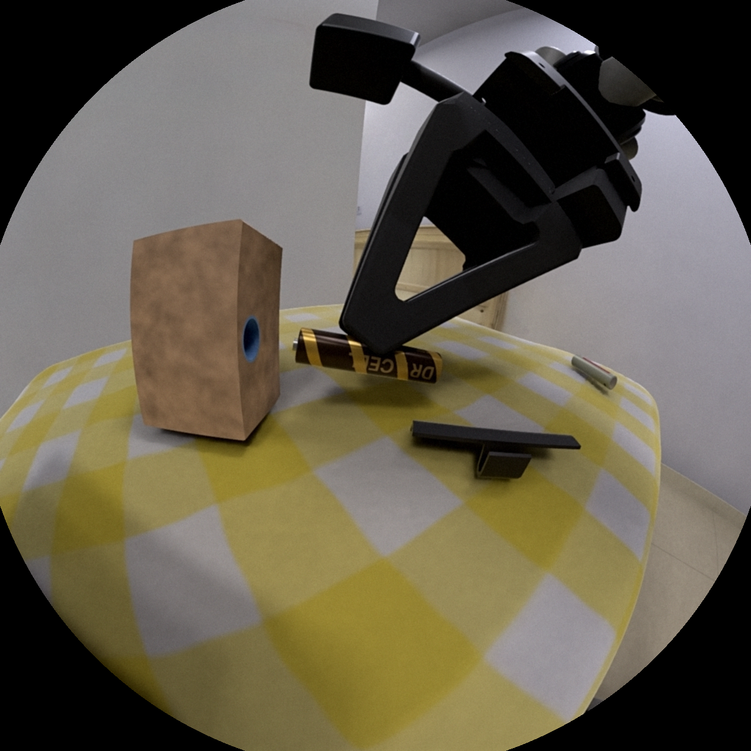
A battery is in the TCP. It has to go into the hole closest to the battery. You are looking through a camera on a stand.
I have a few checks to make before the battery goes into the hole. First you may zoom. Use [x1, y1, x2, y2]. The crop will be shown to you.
[180, 190, 440, 450]
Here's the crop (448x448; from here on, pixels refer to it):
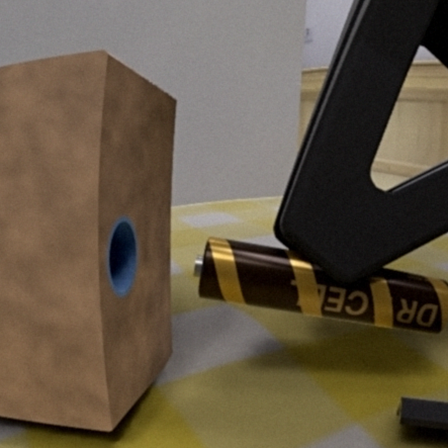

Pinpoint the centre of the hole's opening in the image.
x=123, y=256

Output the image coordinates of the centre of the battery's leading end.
x=195, y=265

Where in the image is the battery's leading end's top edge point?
x=200, y=235

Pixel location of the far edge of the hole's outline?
x=136, y=257

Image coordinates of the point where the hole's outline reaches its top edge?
x=125, y=221

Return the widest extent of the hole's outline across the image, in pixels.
71 px

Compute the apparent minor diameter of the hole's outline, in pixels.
27 px

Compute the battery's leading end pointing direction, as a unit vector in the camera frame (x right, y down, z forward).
[-0.95, -0.15, -0.26]

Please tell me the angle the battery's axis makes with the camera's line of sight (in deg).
87°

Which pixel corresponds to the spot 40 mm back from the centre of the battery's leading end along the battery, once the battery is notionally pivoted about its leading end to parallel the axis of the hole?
x=437, y=277

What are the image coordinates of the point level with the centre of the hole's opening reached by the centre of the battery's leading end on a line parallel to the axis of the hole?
x=125, y=263

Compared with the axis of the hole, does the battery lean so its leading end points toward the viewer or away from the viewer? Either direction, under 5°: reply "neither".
toward

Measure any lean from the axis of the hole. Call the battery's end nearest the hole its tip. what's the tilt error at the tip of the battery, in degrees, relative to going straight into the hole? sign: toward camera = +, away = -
+11°

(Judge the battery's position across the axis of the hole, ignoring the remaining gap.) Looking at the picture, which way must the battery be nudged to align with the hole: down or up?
Up

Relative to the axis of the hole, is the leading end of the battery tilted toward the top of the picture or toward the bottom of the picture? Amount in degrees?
up, 7°

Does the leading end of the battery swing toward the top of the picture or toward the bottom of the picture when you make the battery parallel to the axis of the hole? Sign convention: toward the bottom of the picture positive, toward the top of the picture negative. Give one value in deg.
7
